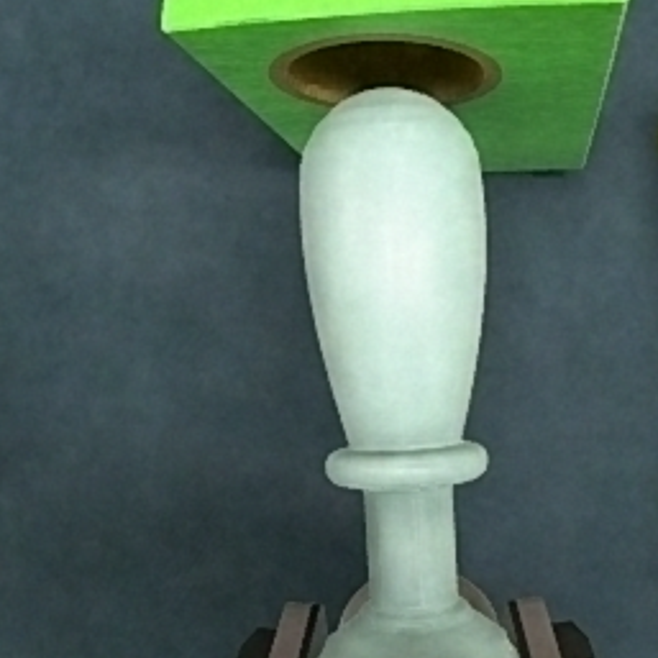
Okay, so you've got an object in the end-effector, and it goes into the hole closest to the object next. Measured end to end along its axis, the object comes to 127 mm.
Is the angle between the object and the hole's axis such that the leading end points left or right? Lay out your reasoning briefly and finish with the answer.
Leading end at (384, 91)
50 mm back along its center line: (400, 371)
If it were straight, that would be at (380, 372)
The difference has a component of 20.6 px right
At about 5.87 px/mm, that's 20.6 / 5.87 = 3.5 mm
Its tail end leans asin(3.5 / 50) = 4° that way, so its leading end points left
Answer: Left
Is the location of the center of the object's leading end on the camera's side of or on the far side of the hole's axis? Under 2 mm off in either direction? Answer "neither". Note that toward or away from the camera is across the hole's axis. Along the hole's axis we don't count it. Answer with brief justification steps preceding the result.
Leading end at (384, 91), hole at (385, 77)
Gap along the axis ≈ 2.7 mm
Pushed straight in, it lands at (384, 77)
Its miss has a component of 0.3 px away from the camera
Scale that way ≈ 1.89 px/mm
Offset = 0.3 / 1.89 = 0.2 mm
Answer: neither
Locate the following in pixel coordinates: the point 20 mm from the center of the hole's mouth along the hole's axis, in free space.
(384, 184)
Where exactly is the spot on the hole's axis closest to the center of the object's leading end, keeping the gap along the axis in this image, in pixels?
(385, 91)
